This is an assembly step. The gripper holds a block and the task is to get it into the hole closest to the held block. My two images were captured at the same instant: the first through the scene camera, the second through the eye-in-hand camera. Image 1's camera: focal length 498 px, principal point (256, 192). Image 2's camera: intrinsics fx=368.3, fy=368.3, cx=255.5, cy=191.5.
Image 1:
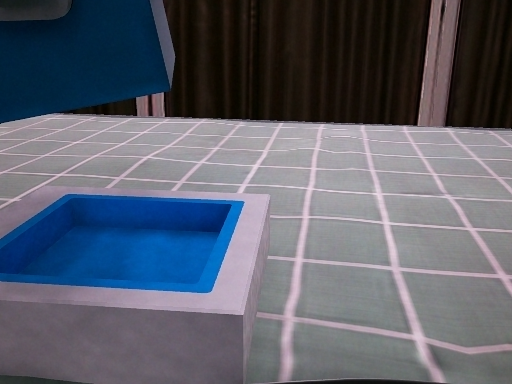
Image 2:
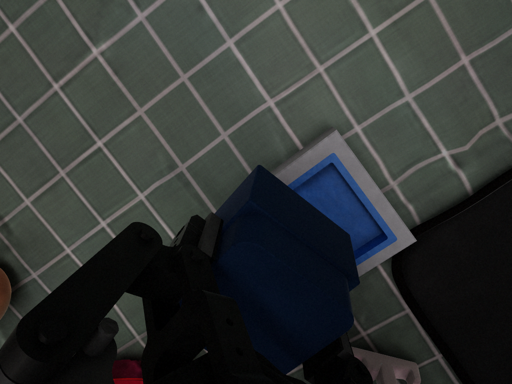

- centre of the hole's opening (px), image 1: (122, 232)
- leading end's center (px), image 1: (87, 87)
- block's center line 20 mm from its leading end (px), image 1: (69, 30)
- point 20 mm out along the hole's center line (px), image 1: (117, 174)
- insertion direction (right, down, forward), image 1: [-0.01, 0.95, 0.31]
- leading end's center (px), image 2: (267, 238)
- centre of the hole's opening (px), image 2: (320, 228)
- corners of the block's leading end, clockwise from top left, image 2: (259, 163), (351, 235), (275, 299), (189, 240)
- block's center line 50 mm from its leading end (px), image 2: (258, 303)
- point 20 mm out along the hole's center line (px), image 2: (322, 240)
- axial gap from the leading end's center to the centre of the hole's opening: 44 mm
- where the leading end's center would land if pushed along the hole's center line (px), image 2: (270, 213)
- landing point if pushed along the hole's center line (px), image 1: (98, 202)
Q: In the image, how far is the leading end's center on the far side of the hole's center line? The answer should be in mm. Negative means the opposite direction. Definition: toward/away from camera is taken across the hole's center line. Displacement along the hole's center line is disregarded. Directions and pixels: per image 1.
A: +33
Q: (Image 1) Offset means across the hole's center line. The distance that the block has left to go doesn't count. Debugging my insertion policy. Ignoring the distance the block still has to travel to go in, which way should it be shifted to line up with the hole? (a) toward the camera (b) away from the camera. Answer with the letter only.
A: a
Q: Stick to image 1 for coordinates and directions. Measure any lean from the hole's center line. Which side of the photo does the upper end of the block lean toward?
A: The left.
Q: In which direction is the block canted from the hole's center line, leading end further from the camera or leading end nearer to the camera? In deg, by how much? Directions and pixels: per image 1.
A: further, 4°
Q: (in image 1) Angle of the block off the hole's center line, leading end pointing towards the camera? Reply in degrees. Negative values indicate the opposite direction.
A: -4
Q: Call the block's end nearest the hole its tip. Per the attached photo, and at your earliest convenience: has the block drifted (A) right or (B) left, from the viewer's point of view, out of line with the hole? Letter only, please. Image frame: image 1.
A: B
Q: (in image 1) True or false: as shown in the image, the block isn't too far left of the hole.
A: False
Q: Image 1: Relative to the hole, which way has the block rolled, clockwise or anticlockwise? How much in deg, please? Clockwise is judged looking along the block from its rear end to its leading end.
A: anticlockwise, 12°
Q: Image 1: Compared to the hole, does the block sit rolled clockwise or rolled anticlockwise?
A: anticlockwise
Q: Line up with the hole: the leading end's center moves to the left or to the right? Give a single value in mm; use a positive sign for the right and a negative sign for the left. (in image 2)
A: +32
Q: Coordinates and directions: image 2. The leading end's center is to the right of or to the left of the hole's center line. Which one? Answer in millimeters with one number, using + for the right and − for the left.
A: -32
